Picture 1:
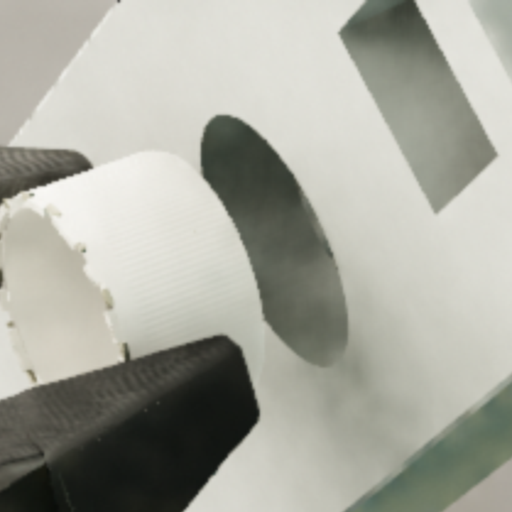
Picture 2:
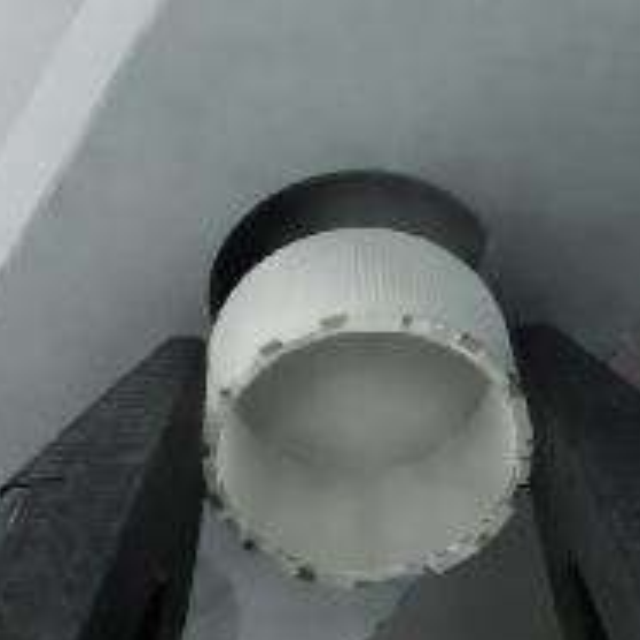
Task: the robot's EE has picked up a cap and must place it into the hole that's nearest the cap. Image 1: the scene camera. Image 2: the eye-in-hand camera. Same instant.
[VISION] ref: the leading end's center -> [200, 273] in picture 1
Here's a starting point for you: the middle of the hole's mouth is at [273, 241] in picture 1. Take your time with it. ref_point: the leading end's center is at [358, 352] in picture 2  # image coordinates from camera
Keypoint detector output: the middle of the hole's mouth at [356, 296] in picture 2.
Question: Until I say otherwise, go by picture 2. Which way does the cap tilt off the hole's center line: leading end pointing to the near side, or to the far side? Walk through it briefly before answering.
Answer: Leading end at [358, 352]
10 mm back along its center line: [363, 409]
If it were straight, that would be at [366, 418]
The difference has a component of 8.0 px to the near side
At about 8.01 px/mm, that's 8.0 / 8.01 = 1.0 mm
Its back end leans asin(1.0 / 10) = 6° that way, so its leading end points to the far side
Answer: far side
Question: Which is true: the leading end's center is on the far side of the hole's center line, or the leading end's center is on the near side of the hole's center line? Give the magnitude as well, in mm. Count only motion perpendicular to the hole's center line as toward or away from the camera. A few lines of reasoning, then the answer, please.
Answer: Picture 2: leading end at [358, 352], hole at [356, 296]
Picture 1: leading end at [200, 273], hole at [273, 241]
Let g be the gap along the axis, d the offset away from picture 2's camera, and s the offset to the right in picture 2
s ≈ -0.5 mm
In picture 2 it looks 5.6 mm out along the axis: 0.6 g + 0.8 d = 5.6
In picture 1 it looks 8.8 mm out along the axis: 0.94 g + 0.25 d - 0.25 s = 8.8
Solving: g = 9.2 mm, d = 0.1 mm
Answer: far side, 0.1 mm
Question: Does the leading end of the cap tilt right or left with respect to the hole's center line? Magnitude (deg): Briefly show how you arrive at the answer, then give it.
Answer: Leading end at [358, 352]
10 mm back along its center line: [363, 409]
If it were straight, that would be at [366, 418]
The difference has a component of 1.3 px left
At about 10.54 px/mm, that's 1.3 / 10.54 = 0.1 mm
Its back end leans asin(0.1 / 10) = 1° that way, so its leading end points right
Answer: right, 1 degree
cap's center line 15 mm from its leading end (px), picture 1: [83, 317]
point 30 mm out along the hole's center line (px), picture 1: [42, 351]
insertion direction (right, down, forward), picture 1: [0.85, -0.42, 0.32]
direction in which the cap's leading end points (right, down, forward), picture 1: [0.86, -0.34, 0.38]
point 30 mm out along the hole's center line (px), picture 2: [380, 494]
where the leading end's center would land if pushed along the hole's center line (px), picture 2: [351, 297]
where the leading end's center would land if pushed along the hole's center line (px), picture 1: [271, 239]
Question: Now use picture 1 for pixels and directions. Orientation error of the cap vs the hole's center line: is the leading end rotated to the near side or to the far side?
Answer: far side
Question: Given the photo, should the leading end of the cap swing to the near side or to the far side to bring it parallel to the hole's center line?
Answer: near side
